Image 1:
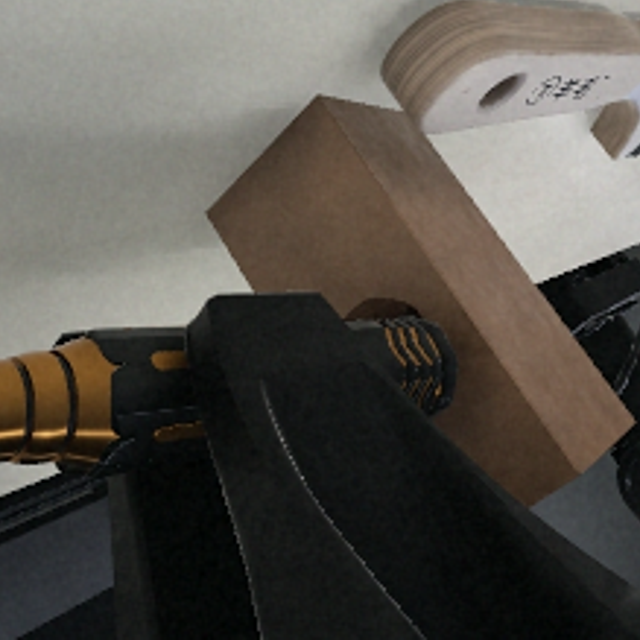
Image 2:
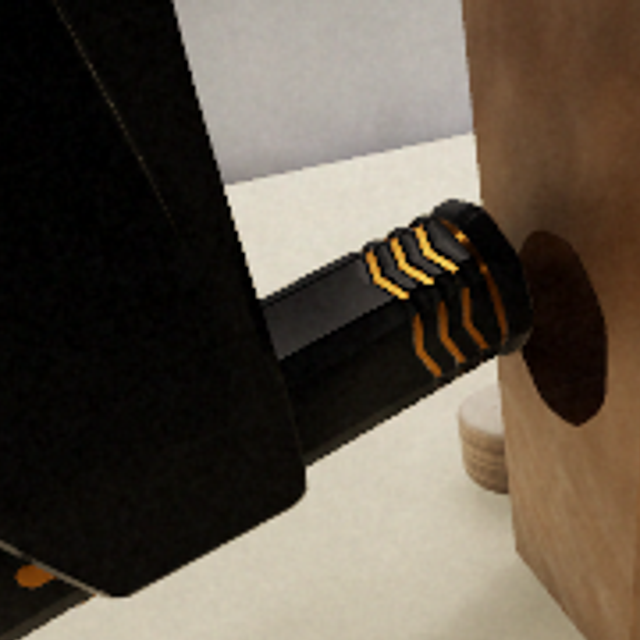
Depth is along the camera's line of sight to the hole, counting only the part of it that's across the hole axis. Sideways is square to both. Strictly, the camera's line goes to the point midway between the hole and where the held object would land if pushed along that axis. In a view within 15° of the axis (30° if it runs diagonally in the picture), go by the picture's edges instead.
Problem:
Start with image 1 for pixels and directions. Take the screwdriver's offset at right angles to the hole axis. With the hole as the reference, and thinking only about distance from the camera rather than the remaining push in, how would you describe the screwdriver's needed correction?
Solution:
Further from the camera
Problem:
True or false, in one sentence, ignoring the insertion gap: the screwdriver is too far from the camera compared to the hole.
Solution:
False, it is not too far from the camera.
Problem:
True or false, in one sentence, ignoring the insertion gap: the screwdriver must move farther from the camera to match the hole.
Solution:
True, it must move farther from the camera.
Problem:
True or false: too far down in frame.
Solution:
True
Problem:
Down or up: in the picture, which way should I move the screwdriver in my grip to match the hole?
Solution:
up
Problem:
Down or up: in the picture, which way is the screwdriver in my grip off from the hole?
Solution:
down
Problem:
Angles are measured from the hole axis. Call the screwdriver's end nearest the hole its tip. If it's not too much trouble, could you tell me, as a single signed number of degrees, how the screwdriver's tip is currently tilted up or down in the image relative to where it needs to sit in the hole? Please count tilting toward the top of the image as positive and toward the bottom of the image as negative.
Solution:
-9°
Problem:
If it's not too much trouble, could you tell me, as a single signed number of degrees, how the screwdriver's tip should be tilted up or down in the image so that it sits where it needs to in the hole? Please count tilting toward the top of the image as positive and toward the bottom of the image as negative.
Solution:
+9°
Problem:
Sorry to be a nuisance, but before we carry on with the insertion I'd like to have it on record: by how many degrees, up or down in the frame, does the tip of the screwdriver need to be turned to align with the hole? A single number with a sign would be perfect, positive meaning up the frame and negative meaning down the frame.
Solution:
+9°
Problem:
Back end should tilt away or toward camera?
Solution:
toward
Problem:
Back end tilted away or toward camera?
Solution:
away
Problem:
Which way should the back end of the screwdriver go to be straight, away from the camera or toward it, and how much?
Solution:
Toward the camera, 10 degrees.
